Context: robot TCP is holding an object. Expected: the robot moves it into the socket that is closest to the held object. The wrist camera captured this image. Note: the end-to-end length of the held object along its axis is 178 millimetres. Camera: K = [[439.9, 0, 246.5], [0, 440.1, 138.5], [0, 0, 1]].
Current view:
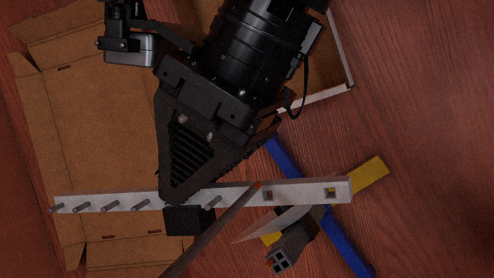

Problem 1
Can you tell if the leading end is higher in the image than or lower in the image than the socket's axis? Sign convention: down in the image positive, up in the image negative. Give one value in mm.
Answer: -8.2
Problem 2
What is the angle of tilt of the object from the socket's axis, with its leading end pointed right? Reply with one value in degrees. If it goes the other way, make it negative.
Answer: -1
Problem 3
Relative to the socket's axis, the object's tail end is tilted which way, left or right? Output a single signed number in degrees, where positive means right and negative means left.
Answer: +1
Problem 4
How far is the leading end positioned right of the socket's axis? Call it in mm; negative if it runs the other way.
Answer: -5.1
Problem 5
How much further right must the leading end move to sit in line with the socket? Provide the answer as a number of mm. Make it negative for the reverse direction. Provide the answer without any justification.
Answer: +5.1
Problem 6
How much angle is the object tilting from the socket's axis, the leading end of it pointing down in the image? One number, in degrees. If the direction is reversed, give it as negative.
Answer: -1
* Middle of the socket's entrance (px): (267, 195)
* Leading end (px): (259, 183)
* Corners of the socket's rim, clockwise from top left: (262, 191), (271, 190), (272, 200), (263, 200)
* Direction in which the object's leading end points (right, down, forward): [0.30, -0.19, 0.93]
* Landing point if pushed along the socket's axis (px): (259, 182)
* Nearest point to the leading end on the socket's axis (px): (267, 196)
